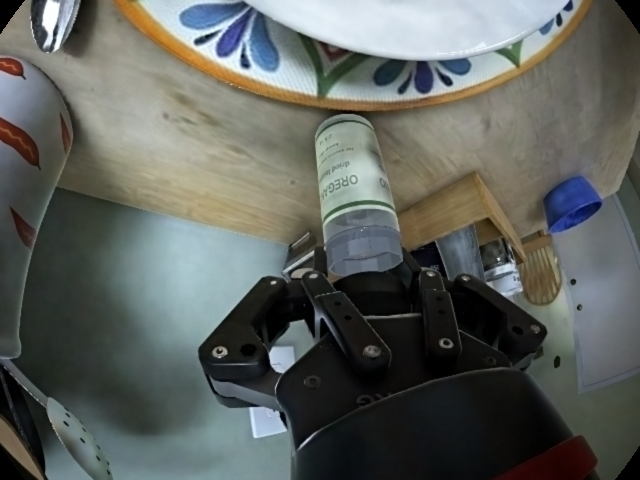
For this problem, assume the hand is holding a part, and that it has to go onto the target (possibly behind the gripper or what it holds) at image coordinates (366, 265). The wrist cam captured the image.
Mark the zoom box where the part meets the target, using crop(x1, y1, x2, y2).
crop(270, 200, 420, 350)
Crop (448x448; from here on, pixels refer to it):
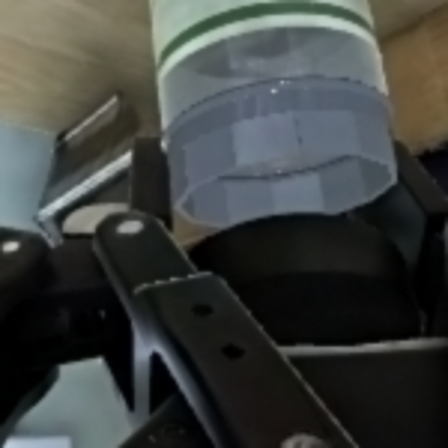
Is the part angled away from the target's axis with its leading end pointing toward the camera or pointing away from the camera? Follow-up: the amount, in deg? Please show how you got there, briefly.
If it were straight, the part would be seen about 80° from end-on
It's seen about 53° from end-on
Its rear end leans 80 - 53 = 27° toward the camera, so its leading end points away from the camera
Answer: Away, 27°
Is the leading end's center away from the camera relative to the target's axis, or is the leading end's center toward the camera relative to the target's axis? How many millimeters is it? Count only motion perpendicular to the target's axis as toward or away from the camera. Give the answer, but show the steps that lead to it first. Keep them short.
Leading end at (284, 300), target at (287, 195)
Gap along the axis ≈ 18.9 mm
Pushed straight on, it lands at (271, 210)
Its miss has a component of 12.7 px away from the camera
Scale that way ≈ 1.45 px/mm
Offset = 12.7 / 1.45 = 8.8 mm
Answer: Away, 8.8 mm
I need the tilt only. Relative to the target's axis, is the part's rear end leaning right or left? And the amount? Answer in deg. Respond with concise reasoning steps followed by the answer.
Leading end at (284, 300)
10 mm back along its center line: (291, 341)
If it were straight, that would be at (290, 350)
The difference has a component of 1.7 px right
At about 5.19 px/mm, that's 1.7 / 5.19 = 0.3 mm
Its rear end leans asin(0.3 / 10) = 2° that way, so its leading end points left
Answer: Right, 2°
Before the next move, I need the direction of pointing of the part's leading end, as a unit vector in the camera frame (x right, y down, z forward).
[-0.02, -0.62, 0.78]
